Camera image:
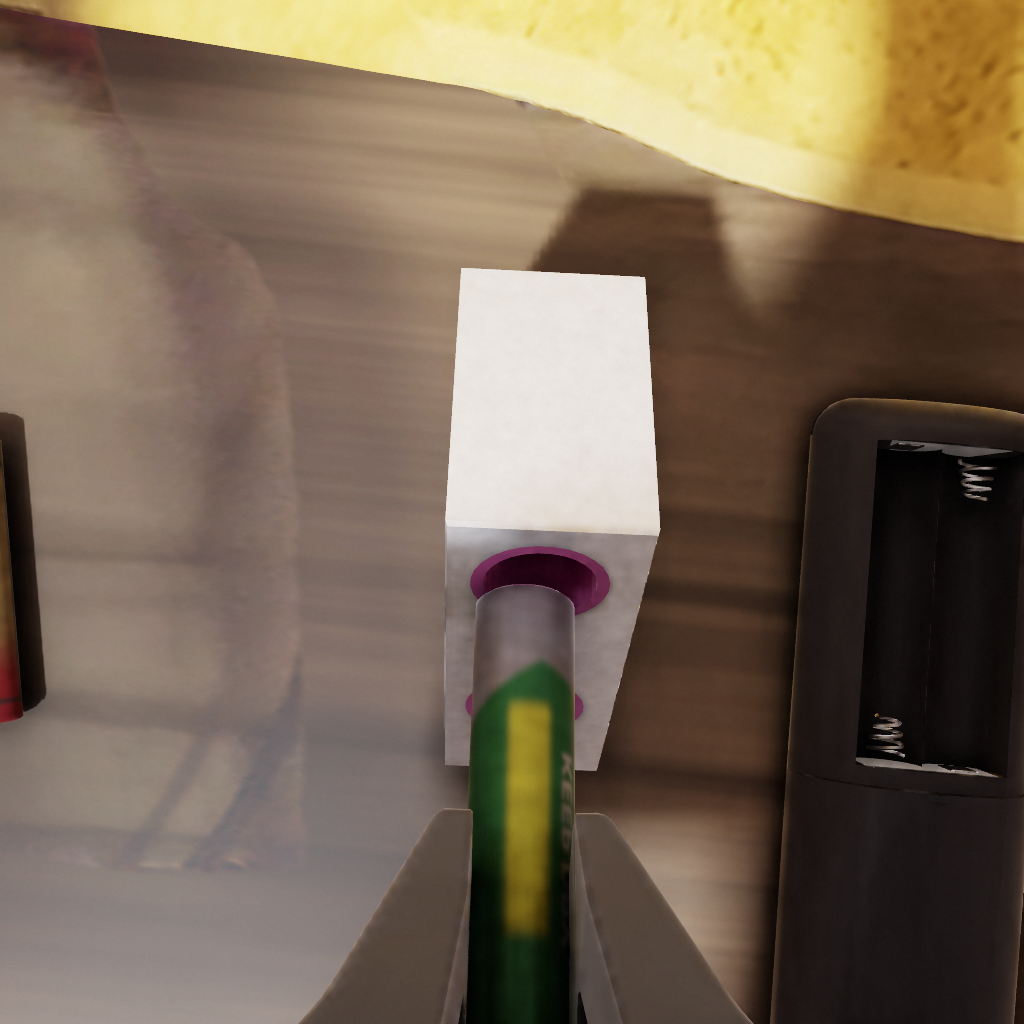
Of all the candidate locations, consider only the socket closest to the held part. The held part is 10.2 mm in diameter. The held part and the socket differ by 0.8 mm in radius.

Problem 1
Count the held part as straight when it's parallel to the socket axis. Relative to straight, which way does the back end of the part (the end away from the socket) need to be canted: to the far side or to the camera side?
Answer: Camera side
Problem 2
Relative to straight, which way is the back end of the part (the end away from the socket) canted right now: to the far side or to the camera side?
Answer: Far side
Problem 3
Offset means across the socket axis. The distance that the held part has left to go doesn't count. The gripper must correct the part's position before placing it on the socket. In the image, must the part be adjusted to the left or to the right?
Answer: To the right
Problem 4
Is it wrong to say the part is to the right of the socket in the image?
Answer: Yes
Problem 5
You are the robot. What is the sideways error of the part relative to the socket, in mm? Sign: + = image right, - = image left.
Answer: -2 mm
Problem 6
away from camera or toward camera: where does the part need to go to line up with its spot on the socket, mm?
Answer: toward camera, 2 mm
